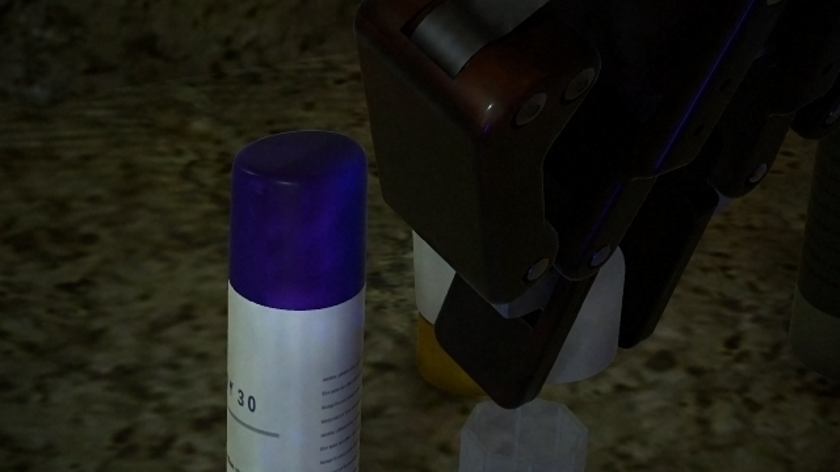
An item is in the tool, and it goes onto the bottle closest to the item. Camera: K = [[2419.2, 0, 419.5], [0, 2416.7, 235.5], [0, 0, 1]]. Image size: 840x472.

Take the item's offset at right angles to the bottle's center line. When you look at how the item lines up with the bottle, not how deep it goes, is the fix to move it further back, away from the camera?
No

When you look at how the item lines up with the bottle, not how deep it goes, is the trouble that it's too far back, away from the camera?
Yes

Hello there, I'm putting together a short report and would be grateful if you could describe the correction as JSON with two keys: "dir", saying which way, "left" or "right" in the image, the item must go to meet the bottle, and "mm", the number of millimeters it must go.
{"dir": "left", "mm": 1.1}

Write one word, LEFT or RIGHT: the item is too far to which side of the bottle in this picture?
RIGHT

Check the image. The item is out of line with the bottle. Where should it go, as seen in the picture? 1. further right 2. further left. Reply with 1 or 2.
2
